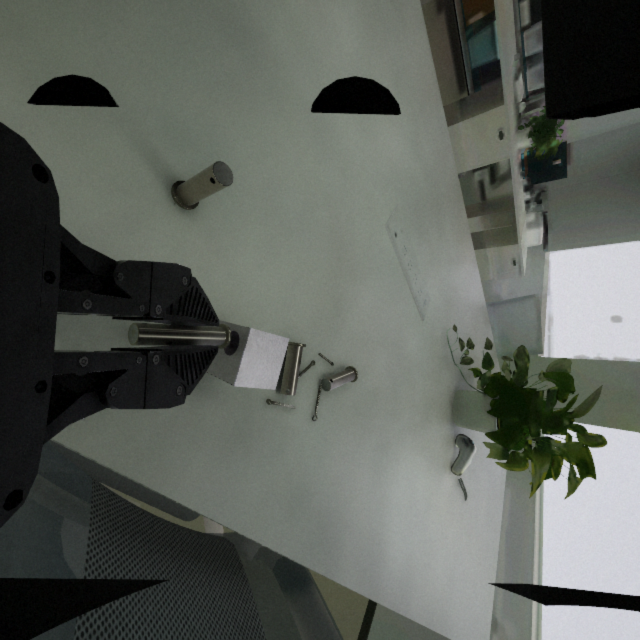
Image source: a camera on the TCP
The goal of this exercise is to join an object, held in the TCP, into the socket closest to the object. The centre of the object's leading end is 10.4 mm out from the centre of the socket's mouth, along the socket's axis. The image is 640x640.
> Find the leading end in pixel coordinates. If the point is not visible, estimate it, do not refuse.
[223, 336]
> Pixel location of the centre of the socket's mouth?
[231, 343]
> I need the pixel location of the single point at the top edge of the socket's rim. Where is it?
[234, 330]
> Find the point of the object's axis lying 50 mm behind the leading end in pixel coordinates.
[156, 334]
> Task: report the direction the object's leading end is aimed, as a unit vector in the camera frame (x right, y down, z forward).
[0.56, 0.06, 0.82]
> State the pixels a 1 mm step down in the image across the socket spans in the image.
1.3
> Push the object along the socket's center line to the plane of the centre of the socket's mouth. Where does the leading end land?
[235, 338]
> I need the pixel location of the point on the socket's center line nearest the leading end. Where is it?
[219, 340]
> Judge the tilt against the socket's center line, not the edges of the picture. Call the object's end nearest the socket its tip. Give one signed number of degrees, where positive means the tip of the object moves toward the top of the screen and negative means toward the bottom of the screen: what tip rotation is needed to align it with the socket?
-10
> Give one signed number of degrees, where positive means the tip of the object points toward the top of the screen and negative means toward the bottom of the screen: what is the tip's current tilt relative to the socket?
10
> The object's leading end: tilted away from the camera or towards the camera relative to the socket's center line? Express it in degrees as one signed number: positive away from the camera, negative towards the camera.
6
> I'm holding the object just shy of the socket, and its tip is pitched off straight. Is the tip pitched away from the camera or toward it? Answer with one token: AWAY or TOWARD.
AWAY
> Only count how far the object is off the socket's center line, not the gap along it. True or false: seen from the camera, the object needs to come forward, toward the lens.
False
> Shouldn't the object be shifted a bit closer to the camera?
No
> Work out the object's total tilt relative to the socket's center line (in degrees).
11°
